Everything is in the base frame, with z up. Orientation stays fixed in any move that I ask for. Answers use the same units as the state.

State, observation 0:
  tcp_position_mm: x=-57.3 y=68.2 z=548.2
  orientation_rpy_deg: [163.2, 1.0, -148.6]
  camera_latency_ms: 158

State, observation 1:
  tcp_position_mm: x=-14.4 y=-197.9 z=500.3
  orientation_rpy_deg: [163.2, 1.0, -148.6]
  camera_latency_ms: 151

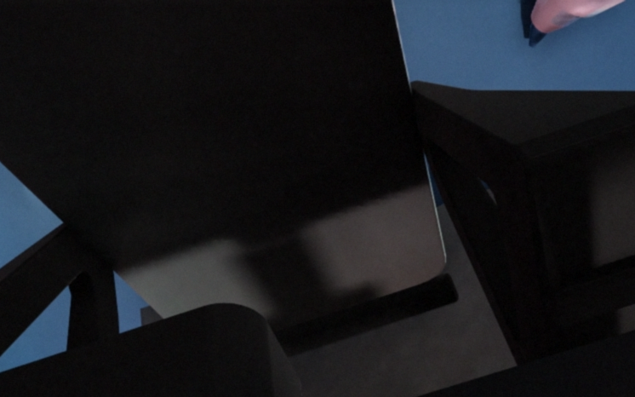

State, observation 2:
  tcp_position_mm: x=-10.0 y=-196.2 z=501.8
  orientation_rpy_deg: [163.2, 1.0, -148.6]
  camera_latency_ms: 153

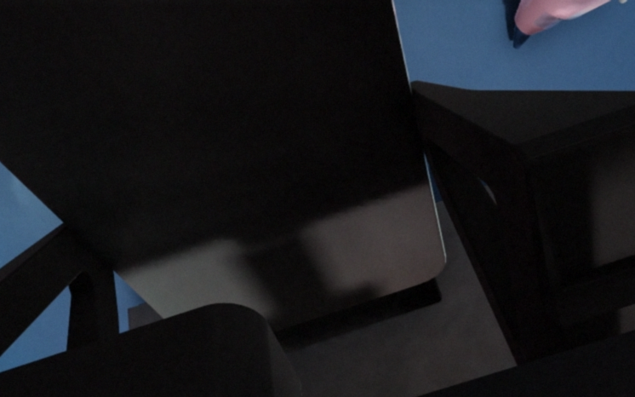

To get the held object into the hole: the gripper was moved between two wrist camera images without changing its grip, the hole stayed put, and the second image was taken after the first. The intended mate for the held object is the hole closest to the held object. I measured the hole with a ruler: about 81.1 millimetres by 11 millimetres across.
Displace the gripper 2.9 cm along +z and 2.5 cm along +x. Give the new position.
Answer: x=15.0 y=-196.2 z=530.8
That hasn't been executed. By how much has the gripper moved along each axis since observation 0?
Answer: x=47.3 y=-264.4 z=-46.4
